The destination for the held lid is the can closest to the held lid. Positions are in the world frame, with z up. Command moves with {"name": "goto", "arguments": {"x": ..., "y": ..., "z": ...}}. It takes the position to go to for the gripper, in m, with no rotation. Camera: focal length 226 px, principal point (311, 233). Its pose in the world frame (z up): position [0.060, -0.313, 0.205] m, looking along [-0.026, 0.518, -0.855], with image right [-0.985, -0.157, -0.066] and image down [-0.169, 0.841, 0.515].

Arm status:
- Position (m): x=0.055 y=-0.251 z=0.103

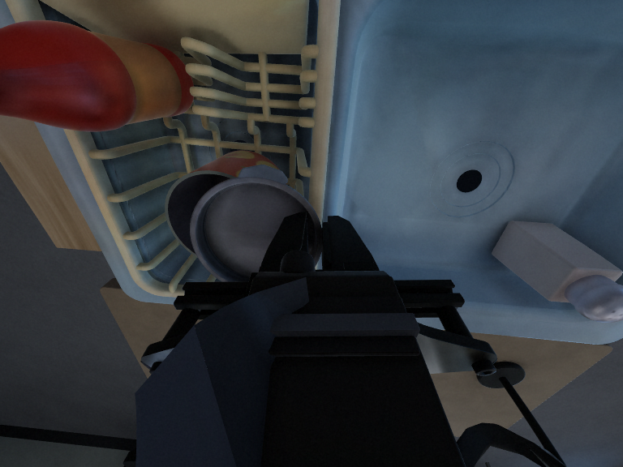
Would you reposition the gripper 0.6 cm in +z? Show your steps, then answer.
Now at x=0.055 y=-0.251 z=0.103
Move by x=0.000 y=0.000 z=0.006
x: 0.055 + 0.000 = 0.055
y: -0.251 + 0.000 = -0.251
z: 0.103 + 0.006 = 0.109
Final answer: {"name": "goto", "arguments": {"x": 0.055, "y": -0.251, "z": 0.109}}
